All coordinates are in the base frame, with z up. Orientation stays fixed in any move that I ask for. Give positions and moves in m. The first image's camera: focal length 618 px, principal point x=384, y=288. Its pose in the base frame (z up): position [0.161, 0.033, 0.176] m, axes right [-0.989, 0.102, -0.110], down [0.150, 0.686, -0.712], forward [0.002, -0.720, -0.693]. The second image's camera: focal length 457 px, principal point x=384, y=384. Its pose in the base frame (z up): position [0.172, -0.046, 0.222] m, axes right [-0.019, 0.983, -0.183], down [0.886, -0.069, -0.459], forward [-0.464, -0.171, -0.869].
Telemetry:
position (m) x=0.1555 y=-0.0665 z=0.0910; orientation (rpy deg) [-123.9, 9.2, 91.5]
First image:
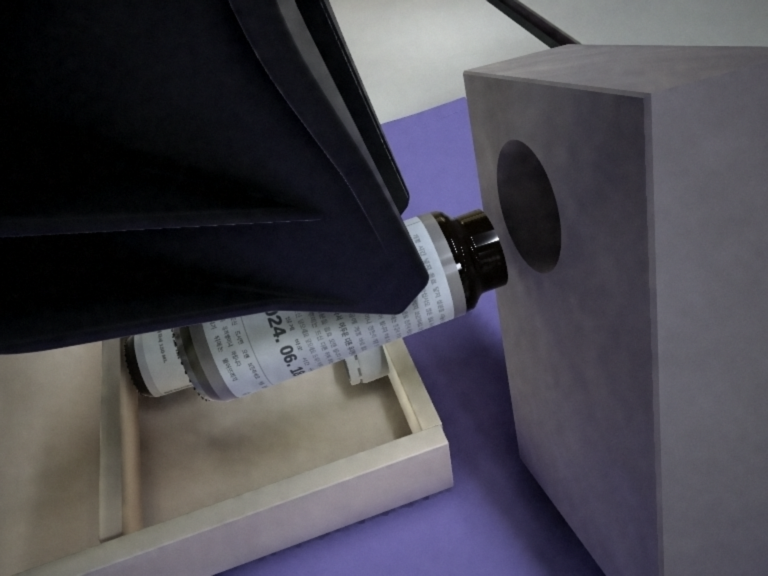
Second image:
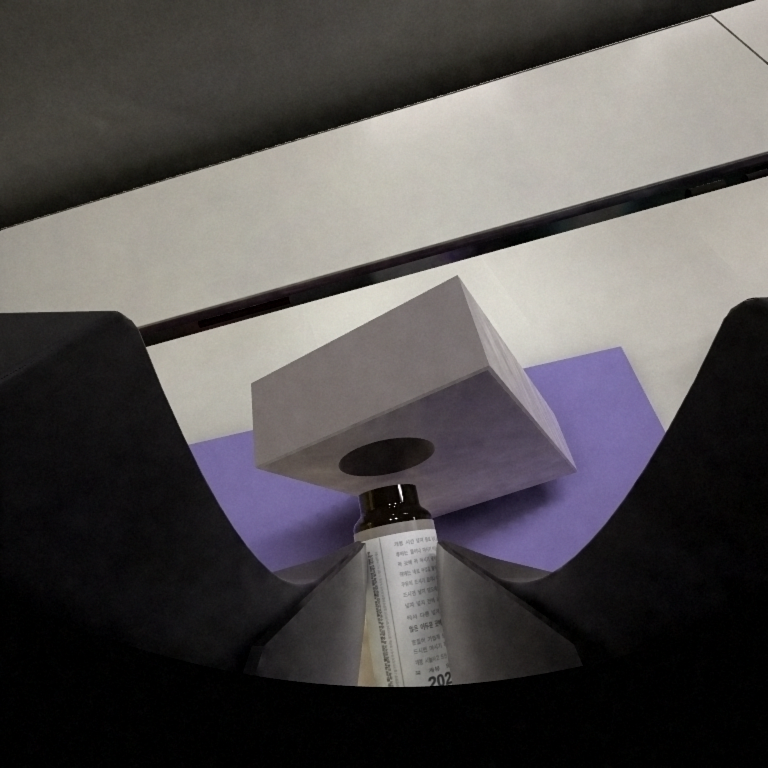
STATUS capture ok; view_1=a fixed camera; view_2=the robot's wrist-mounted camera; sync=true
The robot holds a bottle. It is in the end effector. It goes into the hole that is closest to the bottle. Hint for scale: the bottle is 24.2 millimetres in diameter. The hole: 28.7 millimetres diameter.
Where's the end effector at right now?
x=0.1555 y=-0.0665 z=0.0910

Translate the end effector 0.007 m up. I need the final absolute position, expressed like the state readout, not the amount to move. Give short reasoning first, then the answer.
Now at x=0.1555 y=-0.0665 z=0.0910
Move by x=0.0000 y=0.0000 z=0.0070
x: 0.1555 + 0.0000 = 0.1555
y: -0.0665 + 0.0000 = -0.0665
z: 0.0910 + 0.0070 = 0.0980
Answer: x=0.1555 y=-0.0665 z=0.0980

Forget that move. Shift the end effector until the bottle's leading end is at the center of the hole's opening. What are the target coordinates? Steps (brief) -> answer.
Now at x=0.1555 y=-0.0665 z=0.0910
Move by x=-0.0070 y=0.0019 z=0.0112
x: 0.1555 - 0.0070 = 0.1485
y: -0.0665 + 0.0019 = -0.0646
z: 0.0910 + 0.0112 = 0.1022
Answer: x=0.1485 y=-0.0646 z=0.1022
